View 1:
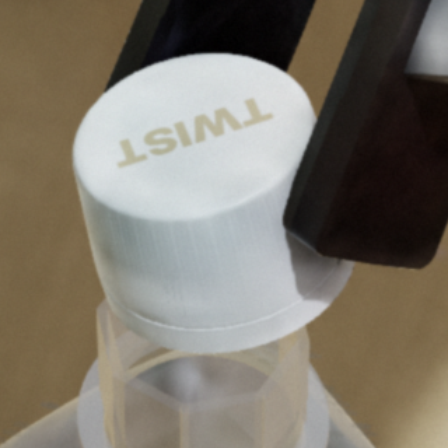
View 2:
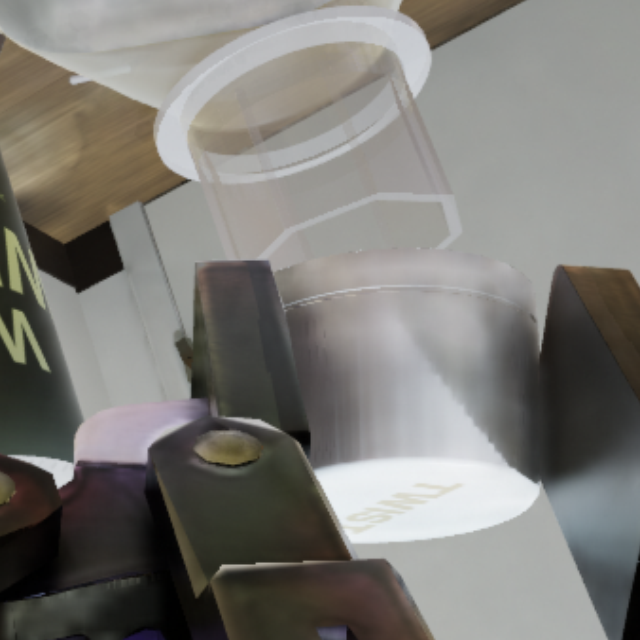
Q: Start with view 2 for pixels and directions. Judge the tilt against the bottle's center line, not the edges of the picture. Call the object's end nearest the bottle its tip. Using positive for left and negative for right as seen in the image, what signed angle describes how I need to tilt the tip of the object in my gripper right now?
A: 15°

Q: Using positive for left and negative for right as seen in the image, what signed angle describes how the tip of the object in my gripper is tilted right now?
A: -15°

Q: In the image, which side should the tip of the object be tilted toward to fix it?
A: Left

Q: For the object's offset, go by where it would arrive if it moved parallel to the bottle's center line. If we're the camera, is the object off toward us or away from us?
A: toward us

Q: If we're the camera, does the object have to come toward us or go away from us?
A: away from us

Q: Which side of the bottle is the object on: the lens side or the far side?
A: the lens side
